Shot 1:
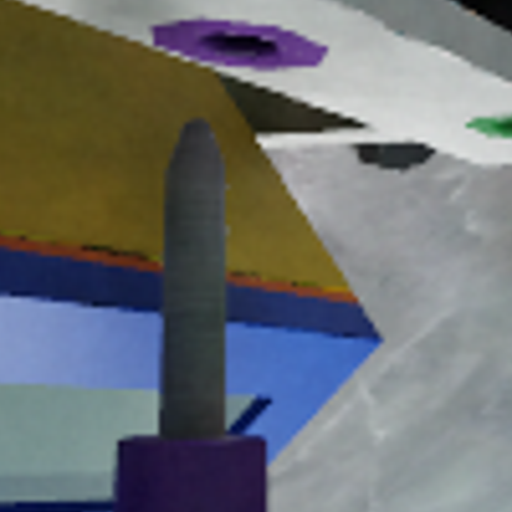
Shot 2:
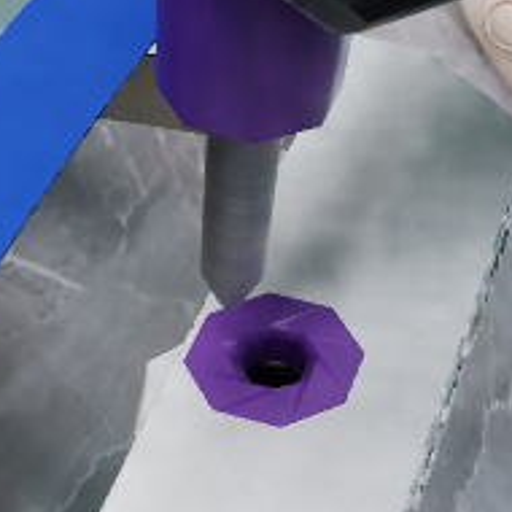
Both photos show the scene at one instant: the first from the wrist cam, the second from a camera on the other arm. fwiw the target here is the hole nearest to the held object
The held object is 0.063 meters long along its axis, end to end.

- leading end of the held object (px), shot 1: [197, 121]
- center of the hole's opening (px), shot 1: [238, 46]
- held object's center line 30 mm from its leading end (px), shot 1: [192, 460]
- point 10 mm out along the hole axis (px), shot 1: [226, 148]
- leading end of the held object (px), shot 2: [229, 299]
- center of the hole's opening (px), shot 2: [274, 356]
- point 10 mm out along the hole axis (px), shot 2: [274, 290]
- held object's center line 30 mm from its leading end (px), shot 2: [250, 69]
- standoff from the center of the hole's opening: 0.72 cm
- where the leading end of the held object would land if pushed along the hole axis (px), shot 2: [232, 346]
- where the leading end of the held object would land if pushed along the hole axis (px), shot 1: [206, 50]
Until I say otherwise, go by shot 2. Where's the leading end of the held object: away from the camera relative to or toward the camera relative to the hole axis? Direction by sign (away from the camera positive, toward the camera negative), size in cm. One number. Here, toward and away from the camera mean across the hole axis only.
0.16
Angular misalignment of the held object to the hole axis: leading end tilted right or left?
left
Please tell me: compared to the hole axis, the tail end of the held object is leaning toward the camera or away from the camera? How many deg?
toward, 5°
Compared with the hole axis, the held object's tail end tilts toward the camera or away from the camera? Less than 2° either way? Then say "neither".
toward
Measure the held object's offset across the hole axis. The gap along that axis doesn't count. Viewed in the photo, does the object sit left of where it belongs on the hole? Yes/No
Yes
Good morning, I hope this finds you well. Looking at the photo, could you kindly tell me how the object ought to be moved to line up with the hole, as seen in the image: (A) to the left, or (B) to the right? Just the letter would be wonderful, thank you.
B
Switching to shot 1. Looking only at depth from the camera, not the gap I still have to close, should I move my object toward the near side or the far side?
Toward the near side.
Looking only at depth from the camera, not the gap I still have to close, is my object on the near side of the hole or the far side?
It's on the far side.
